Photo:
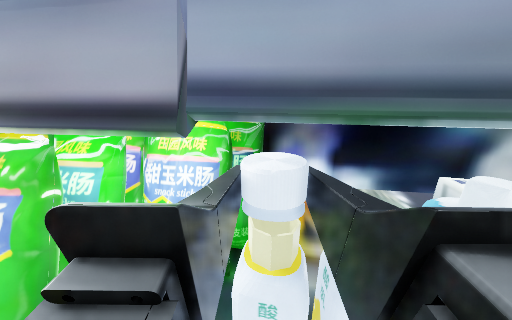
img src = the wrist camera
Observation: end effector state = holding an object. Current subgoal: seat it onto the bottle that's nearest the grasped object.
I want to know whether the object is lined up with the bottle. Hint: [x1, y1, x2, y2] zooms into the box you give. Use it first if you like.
[220, 120, 350, 250]
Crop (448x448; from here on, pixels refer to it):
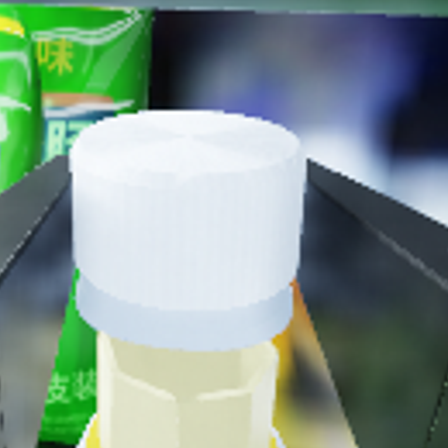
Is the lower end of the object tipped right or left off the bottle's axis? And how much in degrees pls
1° right
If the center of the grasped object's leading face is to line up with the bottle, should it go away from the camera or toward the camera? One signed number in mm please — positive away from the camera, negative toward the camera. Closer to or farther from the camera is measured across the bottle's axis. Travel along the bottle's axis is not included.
0
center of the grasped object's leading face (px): [183, 285]
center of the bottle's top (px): [185, 342]
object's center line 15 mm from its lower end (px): [185, 203]
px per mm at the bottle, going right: 5.8
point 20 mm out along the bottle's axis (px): [190, 238]
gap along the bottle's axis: 11 mm
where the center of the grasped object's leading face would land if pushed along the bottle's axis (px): [180, 341]
